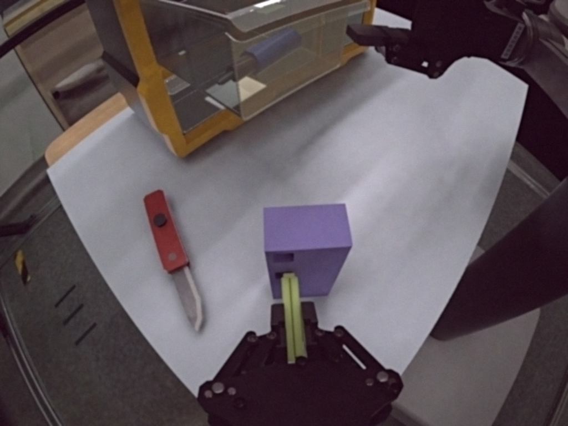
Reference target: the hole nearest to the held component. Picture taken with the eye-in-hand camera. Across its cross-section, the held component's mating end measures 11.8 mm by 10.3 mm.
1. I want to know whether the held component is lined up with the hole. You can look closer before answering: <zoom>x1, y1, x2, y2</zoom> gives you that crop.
<zoom>240, 240, 350, 350</zoom>
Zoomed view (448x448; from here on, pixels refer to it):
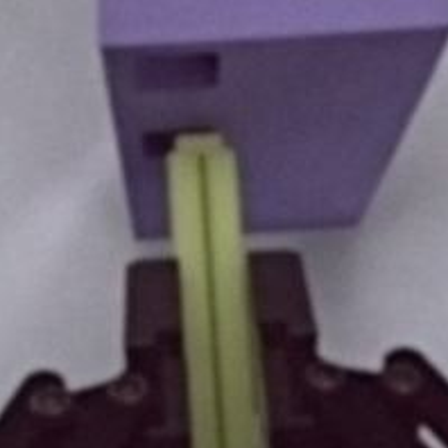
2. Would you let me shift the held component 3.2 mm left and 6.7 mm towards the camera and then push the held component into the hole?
Not yet. That move goes the wrong way. Move the held component 3.2 mm left and 6.7 mm away from the camera. Then push it straight in.
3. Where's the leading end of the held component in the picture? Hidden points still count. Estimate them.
[198, 142]
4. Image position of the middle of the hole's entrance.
[178, 143]
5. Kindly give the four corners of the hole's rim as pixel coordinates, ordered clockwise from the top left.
[140, 131], [216, 127], [214, 154], [143, 158]
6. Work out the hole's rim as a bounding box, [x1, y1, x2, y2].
[140, 127, 216, 158]
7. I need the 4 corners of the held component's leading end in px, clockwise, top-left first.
[175, 134], [221, 131], [220, 149], [176, 152]
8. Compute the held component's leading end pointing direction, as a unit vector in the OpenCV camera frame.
[-0.06, -0.87, 0.50]
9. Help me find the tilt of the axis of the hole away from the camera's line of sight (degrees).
71
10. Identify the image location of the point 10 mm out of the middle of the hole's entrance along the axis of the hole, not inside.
[181, 201]
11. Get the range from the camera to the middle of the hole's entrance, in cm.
19.9 cm
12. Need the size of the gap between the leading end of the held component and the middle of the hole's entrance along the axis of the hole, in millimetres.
2.3
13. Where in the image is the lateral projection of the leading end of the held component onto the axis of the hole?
[179, 156]
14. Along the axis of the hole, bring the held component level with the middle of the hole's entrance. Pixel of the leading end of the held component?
[197, 128]
